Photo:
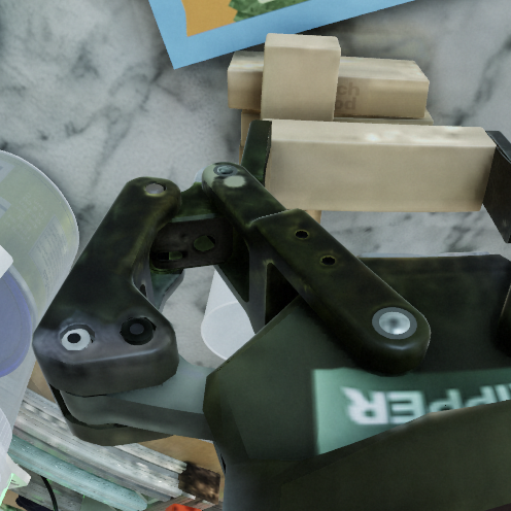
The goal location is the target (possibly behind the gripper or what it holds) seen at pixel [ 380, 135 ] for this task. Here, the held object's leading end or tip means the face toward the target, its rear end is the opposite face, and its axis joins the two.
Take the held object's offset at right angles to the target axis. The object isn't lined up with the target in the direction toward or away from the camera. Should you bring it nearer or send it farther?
Farther

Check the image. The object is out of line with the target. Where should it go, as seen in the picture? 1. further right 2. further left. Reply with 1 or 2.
1

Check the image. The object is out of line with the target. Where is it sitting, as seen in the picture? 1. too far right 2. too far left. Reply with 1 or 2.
2
